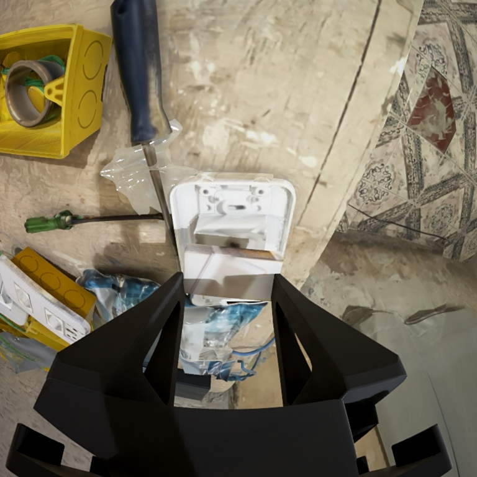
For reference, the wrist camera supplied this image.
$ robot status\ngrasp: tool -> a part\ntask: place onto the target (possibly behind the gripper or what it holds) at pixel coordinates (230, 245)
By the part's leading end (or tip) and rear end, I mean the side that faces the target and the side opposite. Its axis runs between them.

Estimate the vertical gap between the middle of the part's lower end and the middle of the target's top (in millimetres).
33.6 mm

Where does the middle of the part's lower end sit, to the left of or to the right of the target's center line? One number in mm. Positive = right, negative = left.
0.6

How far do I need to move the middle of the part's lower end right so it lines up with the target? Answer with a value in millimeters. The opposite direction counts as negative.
-0.6

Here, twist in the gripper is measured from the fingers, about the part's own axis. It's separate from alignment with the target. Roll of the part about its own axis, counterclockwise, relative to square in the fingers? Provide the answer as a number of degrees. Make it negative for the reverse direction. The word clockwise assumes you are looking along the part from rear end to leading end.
-6

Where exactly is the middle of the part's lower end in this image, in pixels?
[230, 271]

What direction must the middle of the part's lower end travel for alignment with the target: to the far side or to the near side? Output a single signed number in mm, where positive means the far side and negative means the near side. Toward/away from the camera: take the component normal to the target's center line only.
12.1

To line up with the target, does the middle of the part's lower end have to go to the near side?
No

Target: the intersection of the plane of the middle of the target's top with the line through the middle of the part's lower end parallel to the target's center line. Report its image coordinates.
[231, 230]

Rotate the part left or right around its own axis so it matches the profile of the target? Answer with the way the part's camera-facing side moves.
Left

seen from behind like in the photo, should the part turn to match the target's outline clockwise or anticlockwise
anticlockwise

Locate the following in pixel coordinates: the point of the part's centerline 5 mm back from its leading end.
[230, 276]

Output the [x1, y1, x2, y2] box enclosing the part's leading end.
[184, 242, 280, 295]

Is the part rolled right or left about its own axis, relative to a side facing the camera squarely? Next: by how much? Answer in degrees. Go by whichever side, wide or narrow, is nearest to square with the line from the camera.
Right, 7°

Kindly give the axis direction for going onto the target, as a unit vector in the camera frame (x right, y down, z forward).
[-0.02, -0.63, 0.78]

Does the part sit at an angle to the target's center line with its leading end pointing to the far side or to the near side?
Far side

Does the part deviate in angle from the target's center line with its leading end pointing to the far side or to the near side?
Far side

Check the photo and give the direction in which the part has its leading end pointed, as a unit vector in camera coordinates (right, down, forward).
[-0.04, -0.44, 0.90]

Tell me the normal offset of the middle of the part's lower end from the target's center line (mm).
12.1 mm
